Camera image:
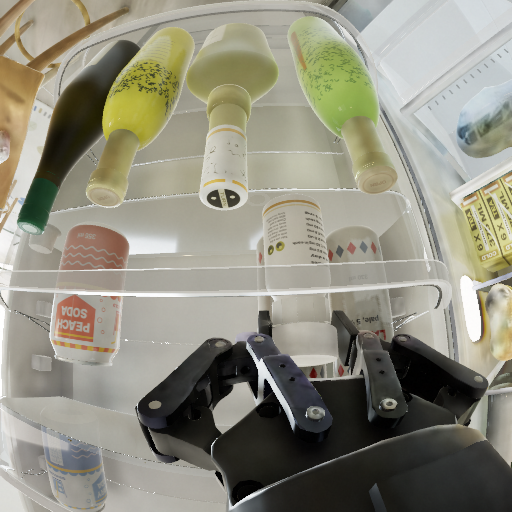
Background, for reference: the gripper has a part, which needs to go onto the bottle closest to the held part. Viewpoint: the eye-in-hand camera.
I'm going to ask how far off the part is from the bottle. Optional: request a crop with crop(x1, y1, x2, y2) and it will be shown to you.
crop(260, 280, 360, 380)
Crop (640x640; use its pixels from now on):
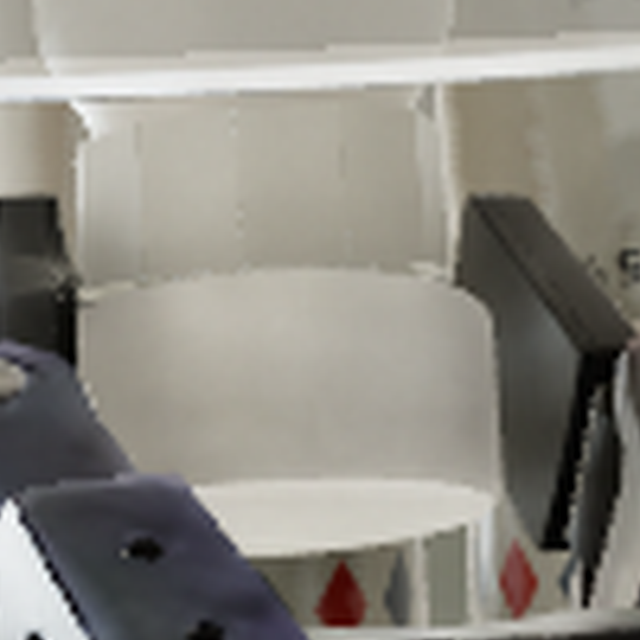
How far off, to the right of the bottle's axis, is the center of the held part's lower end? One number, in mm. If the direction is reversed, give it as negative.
0.1
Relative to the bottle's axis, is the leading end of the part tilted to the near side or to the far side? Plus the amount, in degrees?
far side, 13°
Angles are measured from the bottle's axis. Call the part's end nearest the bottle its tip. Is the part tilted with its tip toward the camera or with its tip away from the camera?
It's tilted 13° with its tip away from the camera.
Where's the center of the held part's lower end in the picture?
(268, 339)
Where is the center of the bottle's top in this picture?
(264, 288)
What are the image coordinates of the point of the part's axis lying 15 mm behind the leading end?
(273, 486)
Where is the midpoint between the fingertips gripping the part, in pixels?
(250, 281)
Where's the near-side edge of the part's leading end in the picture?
(265, 268)
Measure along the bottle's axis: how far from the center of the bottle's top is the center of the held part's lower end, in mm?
5.5 mm
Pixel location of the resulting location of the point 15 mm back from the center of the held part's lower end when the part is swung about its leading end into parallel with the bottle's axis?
(275, 489)
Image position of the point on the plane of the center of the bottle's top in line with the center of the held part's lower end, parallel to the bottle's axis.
(265, 284)
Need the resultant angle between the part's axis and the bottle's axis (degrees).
13°
